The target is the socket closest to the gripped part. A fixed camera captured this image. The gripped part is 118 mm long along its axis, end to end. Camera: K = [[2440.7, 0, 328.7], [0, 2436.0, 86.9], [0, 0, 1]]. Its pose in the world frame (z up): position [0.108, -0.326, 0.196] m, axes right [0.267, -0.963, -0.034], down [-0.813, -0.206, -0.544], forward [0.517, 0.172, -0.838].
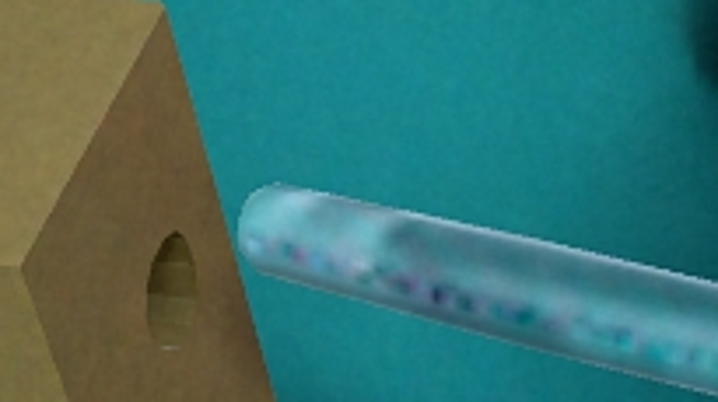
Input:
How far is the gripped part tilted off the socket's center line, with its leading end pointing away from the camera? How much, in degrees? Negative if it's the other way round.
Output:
-3
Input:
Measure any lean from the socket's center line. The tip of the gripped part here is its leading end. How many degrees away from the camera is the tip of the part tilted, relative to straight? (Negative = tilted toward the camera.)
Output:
-3°
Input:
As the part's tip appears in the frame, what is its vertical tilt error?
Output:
Tip tilted up
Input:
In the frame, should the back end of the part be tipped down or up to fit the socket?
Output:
up
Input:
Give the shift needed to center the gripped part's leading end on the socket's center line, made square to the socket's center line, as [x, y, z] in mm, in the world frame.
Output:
[-0.2, -2.0, -9.5]
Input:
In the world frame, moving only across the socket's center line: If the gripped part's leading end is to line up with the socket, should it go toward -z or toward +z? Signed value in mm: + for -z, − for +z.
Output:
9
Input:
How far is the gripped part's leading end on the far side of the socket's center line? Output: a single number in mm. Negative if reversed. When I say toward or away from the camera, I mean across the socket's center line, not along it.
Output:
-8
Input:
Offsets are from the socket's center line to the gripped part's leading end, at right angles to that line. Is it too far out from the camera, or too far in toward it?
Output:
Too far in toward the camera, 8 mm.
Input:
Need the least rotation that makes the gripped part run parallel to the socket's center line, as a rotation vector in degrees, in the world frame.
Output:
[-6, 1, 5]
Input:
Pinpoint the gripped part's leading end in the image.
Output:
(252, 225)
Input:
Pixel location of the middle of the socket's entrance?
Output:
(173, 291)
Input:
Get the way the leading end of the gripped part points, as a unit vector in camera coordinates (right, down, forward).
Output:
[-0.93, -0.21, 0.31]
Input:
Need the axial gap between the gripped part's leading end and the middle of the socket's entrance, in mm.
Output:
8 mm
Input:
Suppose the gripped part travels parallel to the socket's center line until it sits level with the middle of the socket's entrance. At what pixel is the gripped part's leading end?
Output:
(130, 211)
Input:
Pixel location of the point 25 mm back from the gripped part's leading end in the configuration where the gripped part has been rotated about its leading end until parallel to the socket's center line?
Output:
(646, 271)
